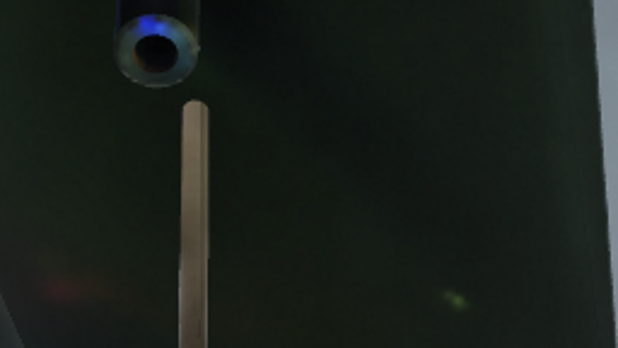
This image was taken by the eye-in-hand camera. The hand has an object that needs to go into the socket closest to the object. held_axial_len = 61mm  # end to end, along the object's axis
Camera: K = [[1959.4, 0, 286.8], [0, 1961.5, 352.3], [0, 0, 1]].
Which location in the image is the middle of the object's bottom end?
(195, 108)
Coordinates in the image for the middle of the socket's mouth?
(155, 54)
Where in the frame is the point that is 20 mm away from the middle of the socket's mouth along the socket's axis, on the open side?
(149, 206)
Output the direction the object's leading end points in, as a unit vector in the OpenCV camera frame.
[-0.03, -0.72, 0.69]
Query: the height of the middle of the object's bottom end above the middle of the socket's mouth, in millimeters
7.2
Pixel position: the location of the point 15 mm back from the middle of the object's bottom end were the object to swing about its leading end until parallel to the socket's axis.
(193, 228)
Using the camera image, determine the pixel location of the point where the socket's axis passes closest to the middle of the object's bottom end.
(153, 105)
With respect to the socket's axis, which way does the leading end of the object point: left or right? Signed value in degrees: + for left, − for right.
0
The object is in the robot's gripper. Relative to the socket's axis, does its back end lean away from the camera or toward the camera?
away
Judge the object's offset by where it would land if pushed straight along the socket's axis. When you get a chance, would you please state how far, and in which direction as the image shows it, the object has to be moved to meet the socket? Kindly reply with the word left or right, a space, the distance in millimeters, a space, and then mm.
left 3.2 mm
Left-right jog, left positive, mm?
3.2 mm
